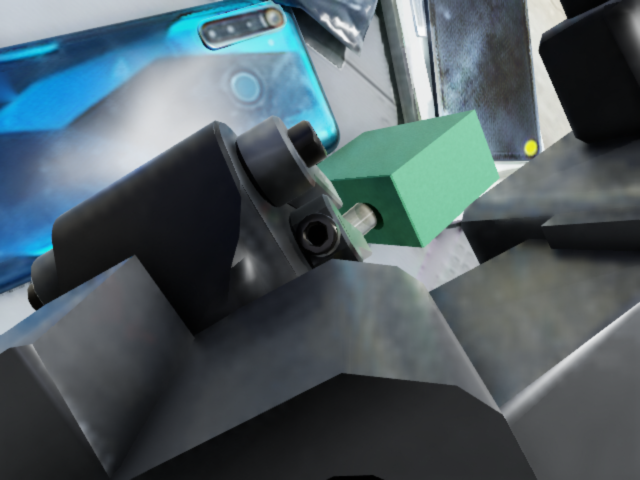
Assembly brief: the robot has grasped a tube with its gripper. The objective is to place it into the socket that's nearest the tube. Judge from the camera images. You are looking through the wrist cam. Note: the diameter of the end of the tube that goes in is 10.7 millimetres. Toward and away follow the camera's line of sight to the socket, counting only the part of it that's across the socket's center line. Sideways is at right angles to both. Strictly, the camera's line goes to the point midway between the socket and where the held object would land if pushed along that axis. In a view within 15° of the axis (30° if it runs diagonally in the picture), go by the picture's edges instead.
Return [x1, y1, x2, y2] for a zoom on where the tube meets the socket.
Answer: [310, 160, 410, 260]
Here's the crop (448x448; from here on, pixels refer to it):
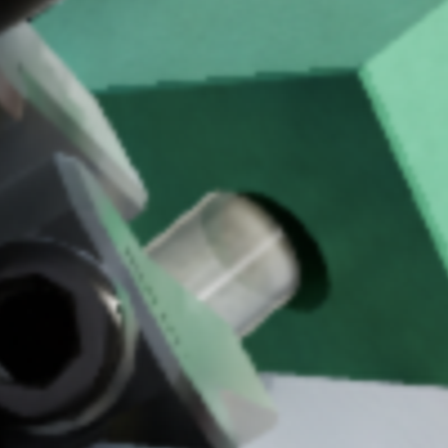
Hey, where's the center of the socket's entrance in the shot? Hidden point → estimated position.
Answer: (274, 252)
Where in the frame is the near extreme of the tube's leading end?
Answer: (276, 223)
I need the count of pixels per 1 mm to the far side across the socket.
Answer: 6.4
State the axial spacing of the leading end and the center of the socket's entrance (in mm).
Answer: 2.9 mm
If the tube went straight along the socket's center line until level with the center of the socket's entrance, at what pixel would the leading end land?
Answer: (272, 227)
